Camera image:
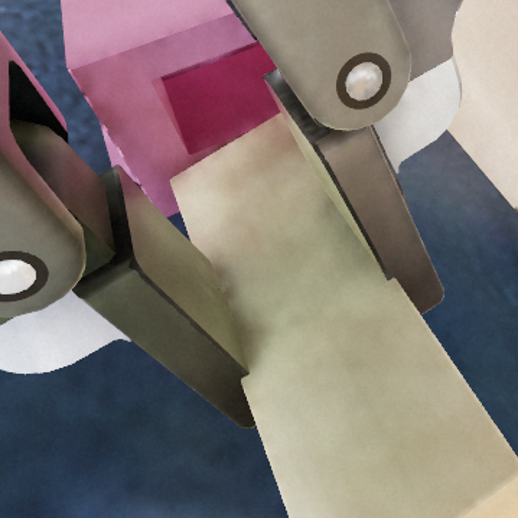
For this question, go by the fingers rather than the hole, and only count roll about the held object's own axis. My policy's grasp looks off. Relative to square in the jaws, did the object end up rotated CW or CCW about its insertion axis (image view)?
CCW
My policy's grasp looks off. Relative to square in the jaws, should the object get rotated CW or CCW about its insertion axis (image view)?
CW
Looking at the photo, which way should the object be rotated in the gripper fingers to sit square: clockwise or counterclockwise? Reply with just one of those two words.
clockwise
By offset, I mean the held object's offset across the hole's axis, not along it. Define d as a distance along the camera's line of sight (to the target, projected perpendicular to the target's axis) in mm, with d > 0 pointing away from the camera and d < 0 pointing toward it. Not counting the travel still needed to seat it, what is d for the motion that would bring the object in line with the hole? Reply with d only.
-15.5
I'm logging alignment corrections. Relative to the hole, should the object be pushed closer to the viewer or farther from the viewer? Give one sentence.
It should be pushed closer to the viewer.
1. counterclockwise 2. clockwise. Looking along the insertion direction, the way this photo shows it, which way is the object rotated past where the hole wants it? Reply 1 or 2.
1
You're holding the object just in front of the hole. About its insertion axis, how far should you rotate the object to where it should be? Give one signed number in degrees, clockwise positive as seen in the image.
+10°
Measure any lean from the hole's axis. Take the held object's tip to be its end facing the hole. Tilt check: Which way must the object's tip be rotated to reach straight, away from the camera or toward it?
The tip must be rotated 3° away from the camera.
